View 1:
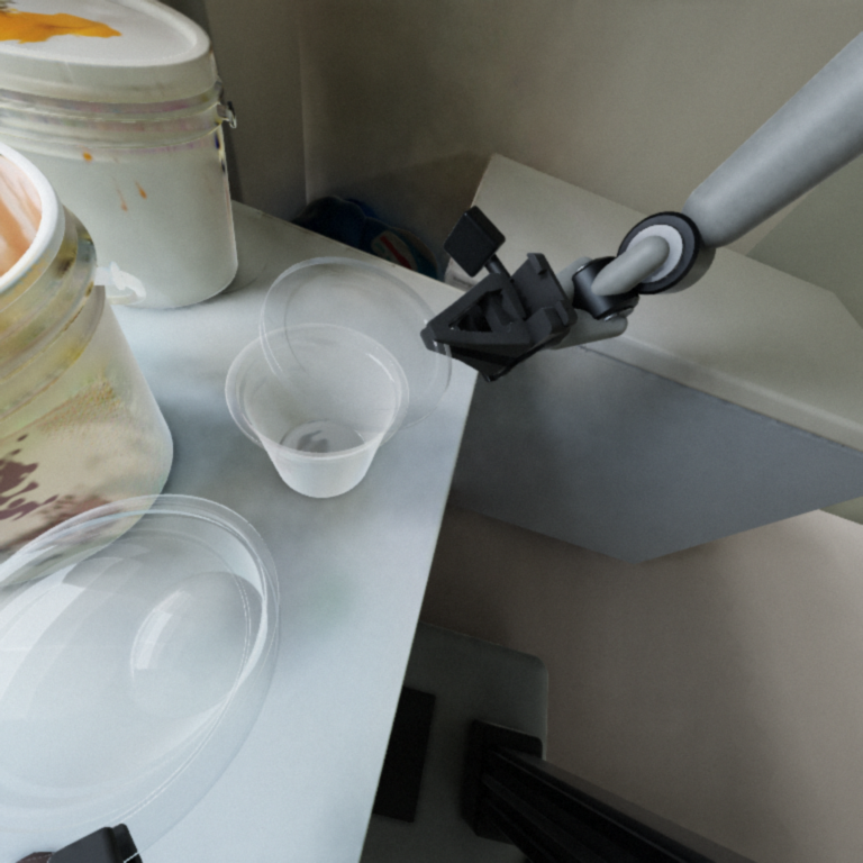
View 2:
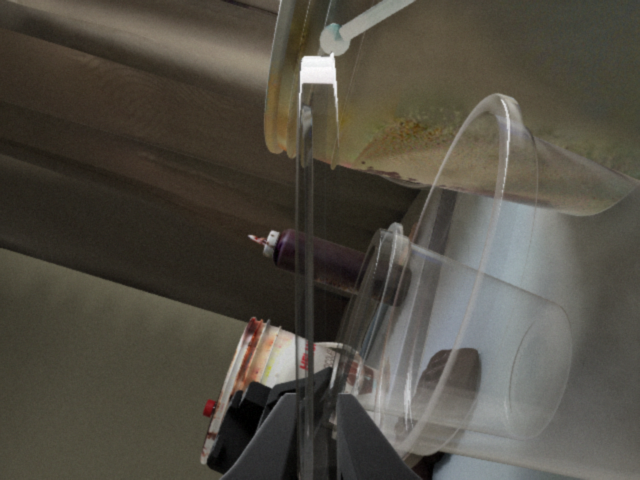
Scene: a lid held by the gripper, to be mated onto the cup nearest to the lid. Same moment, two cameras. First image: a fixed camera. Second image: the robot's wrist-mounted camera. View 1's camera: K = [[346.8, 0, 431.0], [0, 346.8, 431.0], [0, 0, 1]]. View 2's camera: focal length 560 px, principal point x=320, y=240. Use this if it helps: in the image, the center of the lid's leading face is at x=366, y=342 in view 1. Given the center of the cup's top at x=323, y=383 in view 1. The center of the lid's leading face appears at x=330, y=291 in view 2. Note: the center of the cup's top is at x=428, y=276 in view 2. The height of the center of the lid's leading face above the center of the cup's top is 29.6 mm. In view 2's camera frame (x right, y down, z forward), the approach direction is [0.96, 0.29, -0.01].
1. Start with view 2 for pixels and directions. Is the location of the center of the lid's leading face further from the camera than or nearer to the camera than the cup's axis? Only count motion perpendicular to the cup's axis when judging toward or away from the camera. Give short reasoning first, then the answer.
View 2: leading end at x=330, y=291, cup at x=428, y=276
View 1: leading end at x=366, y=342, cup at x=323, y=383
Let g be the gap along the axis, d the offset away from view 2's camera, and s the offset downward in view 2
s ≈ 12.9 mm
In view 2 it looks 24.2 mm out along the axis: 0.98 g + 0.19 d - 0.01 s = 24.2
In view 1 it looks 27.0 mm out along the axis: 0.63 g - 0.58 d - 0.52 s = 27.0
Solving: g = 29.8 mm, d = -25.7 mm
Answer: nearer
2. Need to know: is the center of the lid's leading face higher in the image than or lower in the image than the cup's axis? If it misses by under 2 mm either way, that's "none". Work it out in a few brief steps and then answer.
Leading end at x=330, y=291, cup at x=428, y=276
Gap along the axis ≈ 29.6 mm
Pushed straight on, it lands at x=433, y=322
Its miss has a component of 43.1 px toward the bottom of the picture
Scale that way ≈ 3.35 px/mm
Offset = 43.1 / 3.35 = 12.9 mm
Answer: lower
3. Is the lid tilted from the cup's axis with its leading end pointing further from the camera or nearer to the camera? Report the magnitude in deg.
1 degree further
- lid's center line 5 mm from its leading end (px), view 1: x=368, y=338
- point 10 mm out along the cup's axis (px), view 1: x=323, y=373
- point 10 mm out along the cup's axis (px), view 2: x=398, y=267
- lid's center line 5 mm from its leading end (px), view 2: x=312, y=291
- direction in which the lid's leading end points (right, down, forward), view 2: [1.00, 0.00, 0.01]
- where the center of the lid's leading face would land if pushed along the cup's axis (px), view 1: x=362, y=372
